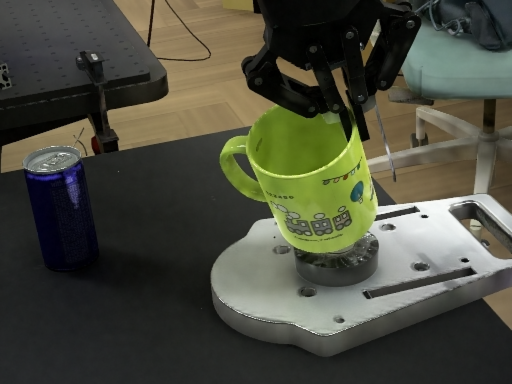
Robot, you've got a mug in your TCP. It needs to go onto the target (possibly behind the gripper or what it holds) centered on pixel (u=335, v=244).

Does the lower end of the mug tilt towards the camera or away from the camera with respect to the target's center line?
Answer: Away

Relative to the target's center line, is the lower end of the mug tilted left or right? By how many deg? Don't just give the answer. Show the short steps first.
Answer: Lower end at (327, 212)
50 mm back along its center line: (313, 173)
If it were straight, that would be at (325, 158)
The difference has a component of 11.9 px left
At about 1.26 px/mm, that's 11.9 / 1.26 = 9.4 mm
Its top leans asin(9.4 / 50) = 11° that way, so its lower end points right
Final answer: Right, 11°

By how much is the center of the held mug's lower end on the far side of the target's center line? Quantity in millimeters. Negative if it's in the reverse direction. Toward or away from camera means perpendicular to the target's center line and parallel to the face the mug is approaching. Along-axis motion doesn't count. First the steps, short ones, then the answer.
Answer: Lower end at (327, 212), target at (335, 244)
Gap along the axis ≈ 29.6 mm
Pushed straight on, it lands at (329, 243)
Its miss has a component of 1.5 px away from the camera
Scale that way ≈ 0.63 px/mm
Offset = 1.5 / 0.63 = 2.4 mm
Final answer: 2.4
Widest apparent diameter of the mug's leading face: 101 px
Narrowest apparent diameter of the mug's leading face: 76 px
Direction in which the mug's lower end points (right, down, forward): [0.28, 0.63, 0.72]
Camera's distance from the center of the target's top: 77.7 cm
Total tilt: 23°
